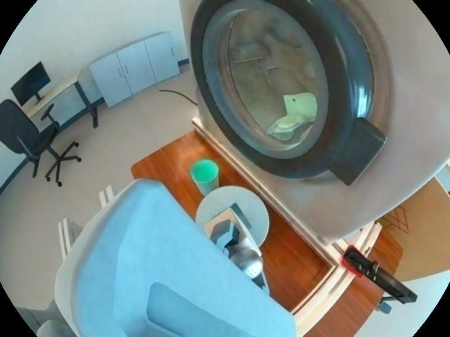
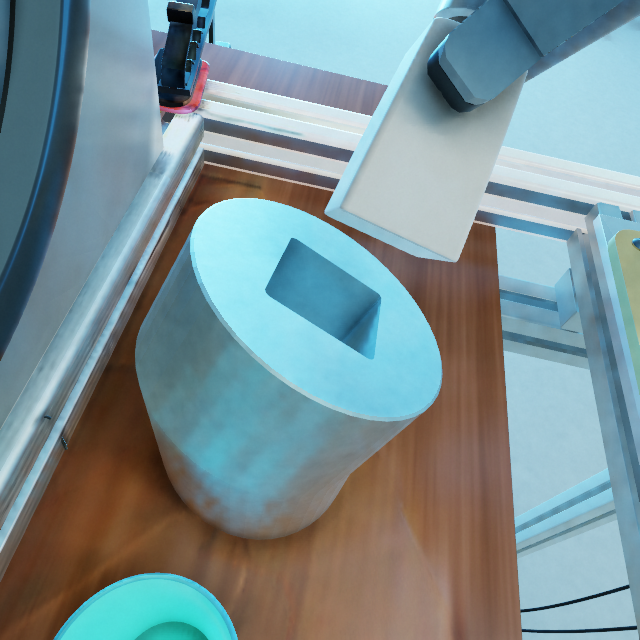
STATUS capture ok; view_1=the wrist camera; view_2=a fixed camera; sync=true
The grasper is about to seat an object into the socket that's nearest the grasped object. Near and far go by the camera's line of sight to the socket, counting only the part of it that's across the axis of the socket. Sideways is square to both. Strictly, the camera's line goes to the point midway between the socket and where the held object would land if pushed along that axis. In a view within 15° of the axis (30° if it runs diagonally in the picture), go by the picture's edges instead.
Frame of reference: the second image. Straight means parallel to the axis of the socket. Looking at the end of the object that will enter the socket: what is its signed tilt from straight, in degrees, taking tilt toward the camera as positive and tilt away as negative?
27°

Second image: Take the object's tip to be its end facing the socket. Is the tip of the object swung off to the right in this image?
Yes.

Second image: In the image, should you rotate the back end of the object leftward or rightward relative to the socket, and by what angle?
Rightward, 15°

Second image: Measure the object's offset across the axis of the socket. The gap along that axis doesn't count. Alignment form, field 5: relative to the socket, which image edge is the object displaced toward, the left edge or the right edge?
Right edge

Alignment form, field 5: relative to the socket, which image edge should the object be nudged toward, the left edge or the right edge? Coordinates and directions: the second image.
Left edge
